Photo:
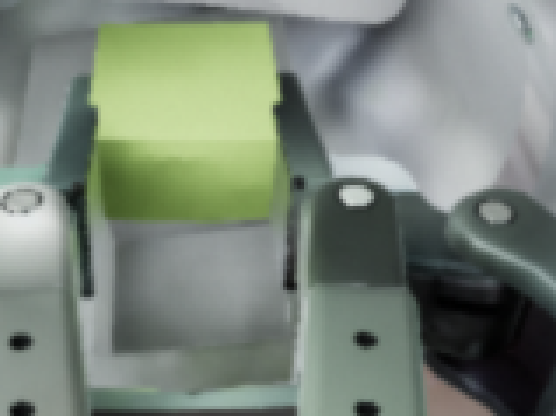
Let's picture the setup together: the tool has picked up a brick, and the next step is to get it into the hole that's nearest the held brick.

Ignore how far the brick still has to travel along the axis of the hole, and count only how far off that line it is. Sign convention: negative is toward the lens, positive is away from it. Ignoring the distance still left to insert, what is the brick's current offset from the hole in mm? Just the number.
18
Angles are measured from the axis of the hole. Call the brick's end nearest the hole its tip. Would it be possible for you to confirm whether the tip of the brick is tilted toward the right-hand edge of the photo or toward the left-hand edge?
It is tilted toward the left-hand edge.
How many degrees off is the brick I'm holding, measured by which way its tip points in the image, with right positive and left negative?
-10°
